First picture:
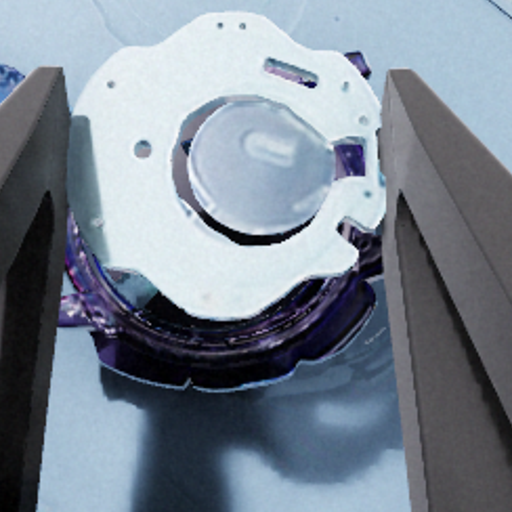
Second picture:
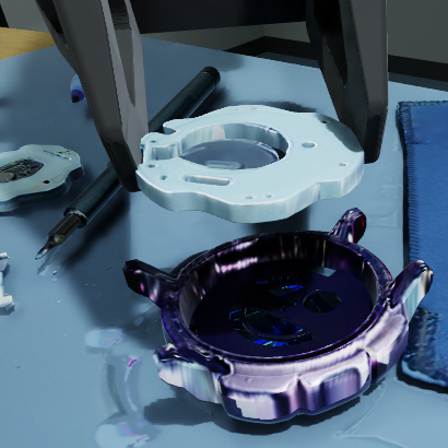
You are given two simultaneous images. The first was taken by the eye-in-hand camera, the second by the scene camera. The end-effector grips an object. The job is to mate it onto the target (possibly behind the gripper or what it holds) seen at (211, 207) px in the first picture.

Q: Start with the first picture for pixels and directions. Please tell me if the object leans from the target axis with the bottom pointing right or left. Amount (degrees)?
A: 1.4° right

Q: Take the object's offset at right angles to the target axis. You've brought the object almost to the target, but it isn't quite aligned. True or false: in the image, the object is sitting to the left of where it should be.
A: False

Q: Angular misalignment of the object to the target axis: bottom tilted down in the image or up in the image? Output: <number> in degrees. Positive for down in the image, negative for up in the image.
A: 2.0

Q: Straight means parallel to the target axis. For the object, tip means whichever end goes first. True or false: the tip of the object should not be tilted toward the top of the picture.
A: False

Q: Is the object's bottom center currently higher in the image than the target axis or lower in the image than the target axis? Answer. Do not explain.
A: lower

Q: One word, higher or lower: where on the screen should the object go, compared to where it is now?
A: higher
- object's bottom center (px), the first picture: [226, 164]
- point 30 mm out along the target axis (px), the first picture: [205, 158]
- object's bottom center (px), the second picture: [253, 164]
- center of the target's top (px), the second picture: [284, 308]
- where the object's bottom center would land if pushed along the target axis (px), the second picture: [271, 306]
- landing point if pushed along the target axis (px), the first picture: [229, 217]
